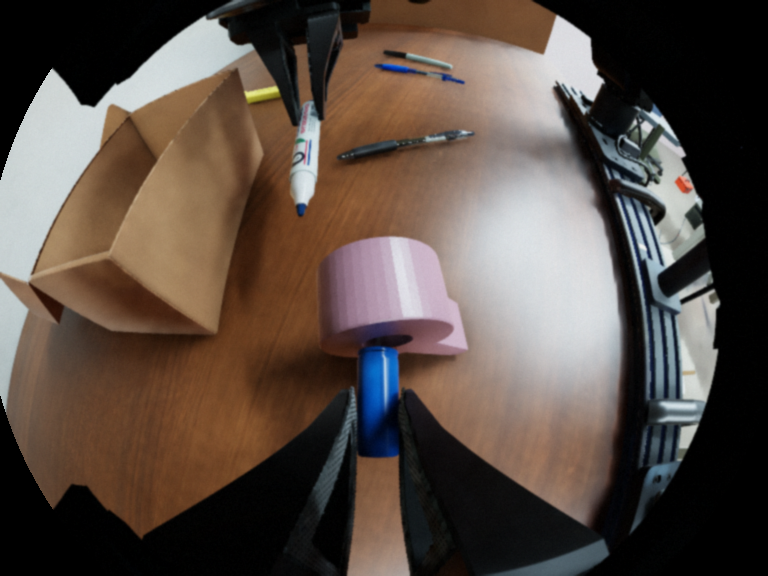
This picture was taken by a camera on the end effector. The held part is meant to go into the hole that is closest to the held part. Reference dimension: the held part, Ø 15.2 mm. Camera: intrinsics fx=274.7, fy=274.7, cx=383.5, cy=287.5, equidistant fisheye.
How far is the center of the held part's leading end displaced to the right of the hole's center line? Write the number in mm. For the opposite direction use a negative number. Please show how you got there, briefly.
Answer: Leading end at (377, 352), hole at (387, 342)
Gap along the axis ≈ 4.0 mm
Pushed straight in, it lands at (376, 342)
Its miss has a component of 11.2 px to the left
Scale that way ≈ 2.63 px/mm
Offset = 11.2 / 2.63 = 4.3 mm
So: -4.3
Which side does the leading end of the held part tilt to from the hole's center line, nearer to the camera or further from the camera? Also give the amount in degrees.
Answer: Further, 5°
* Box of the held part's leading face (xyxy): [357, 346, 398, 357]
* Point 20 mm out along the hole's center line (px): (395, 393)
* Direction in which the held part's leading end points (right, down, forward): [-0.01, -0.87, 0.50]
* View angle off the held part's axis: 73°
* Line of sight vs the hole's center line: 76°
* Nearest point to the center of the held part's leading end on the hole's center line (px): (389, 352)
